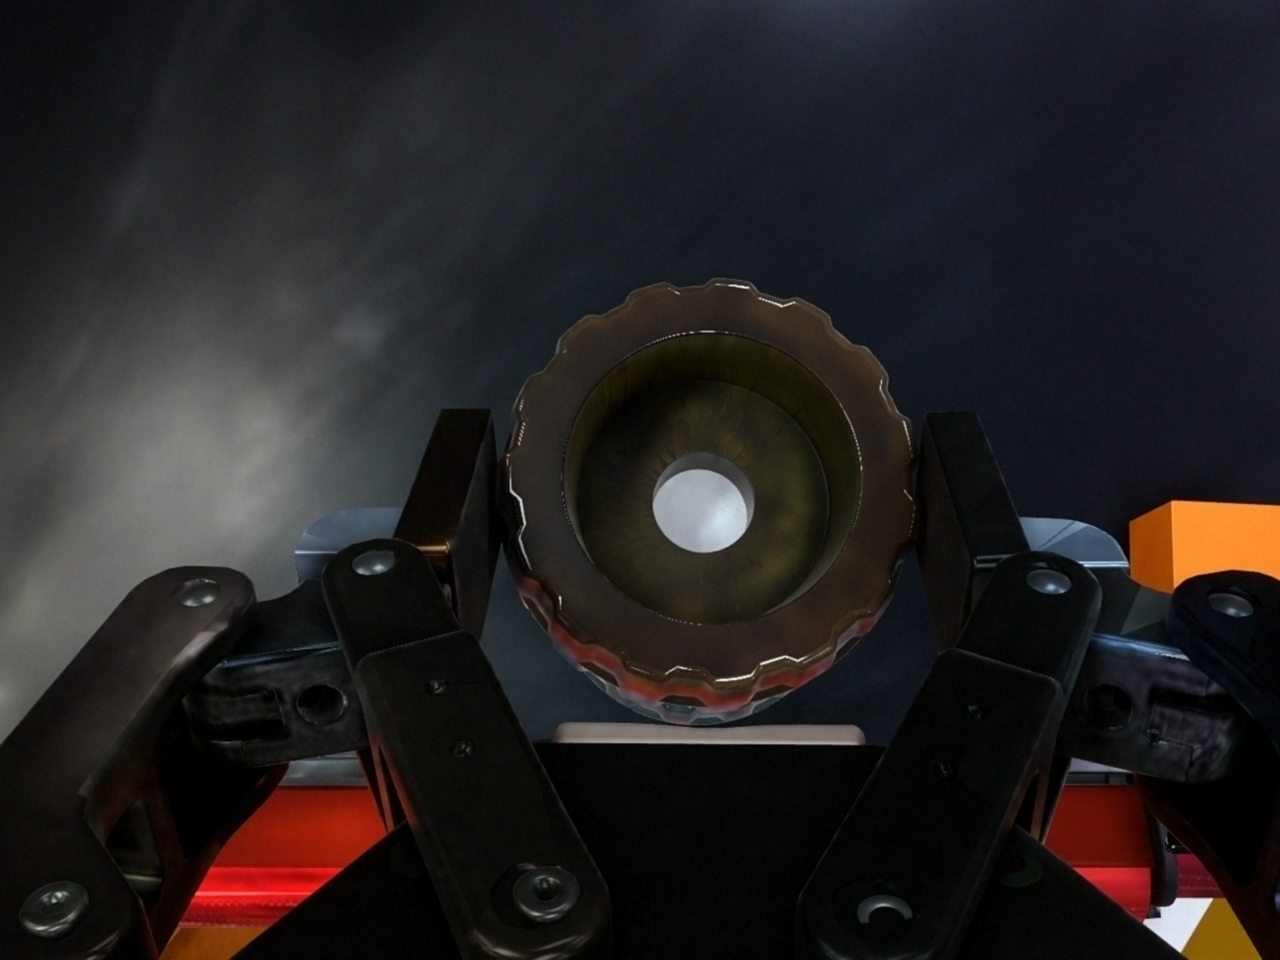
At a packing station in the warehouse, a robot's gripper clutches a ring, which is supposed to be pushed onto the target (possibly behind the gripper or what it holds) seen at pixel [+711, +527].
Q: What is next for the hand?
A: Shift the ring 2 mm to the right. Then push it straight on.
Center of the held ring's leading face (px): [698, 517]
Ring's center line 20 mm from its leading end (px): [706, 492]
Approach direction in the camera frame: [-0.02, 0.18, 0.98]
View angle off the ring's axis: 11°
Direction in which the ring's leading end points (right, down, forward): [-0.01, 0.21, 0.98]
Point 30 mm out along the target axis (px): [727, 496]

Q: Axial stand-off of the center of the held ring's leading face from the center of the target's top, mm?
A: Unclear from nearly end-on: roughly 0 to 11 mm. A look from the side would settle it.
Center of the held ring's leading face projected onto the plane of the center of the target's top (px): [696, 522]
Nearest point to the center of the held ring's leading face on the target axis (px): [714, 522]
